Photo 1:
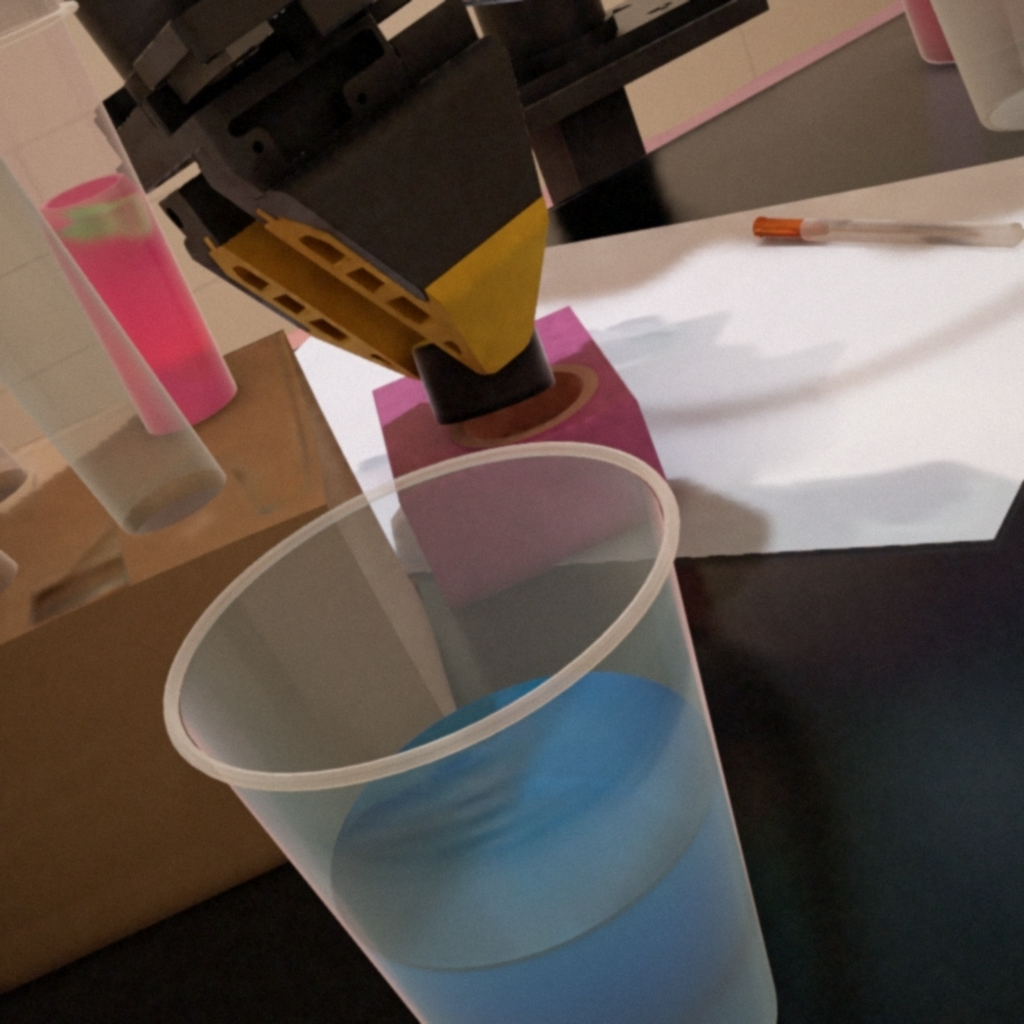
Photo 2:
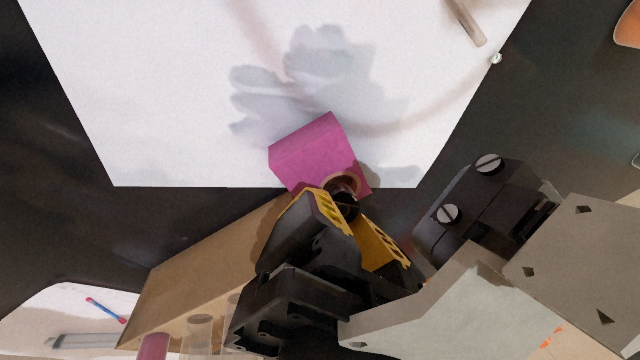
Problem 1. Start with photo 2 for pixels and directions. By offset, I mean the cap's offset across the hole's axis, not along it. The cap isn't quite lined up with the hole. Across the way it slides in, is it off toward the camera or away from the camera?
away
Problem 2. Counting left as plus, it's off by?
6 mm
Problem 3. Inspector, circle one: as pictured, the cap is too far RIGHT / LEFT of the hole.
Left
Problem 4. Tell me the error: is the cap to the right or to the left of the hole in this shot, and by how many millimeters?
To the left, 6 millimeters
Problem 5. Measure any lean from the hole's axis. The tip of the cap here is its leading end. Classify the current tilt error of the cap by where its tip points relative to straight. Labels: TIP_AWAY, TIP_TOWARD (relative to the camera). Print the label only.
TIP_AWAY
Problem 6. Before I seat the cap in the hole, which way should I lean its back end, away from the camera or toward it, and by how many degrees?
Away from the camera, by 16 degrees.
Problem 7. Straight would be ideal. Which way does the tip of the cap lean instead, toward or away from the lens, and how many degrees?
Away from the lens, 16°
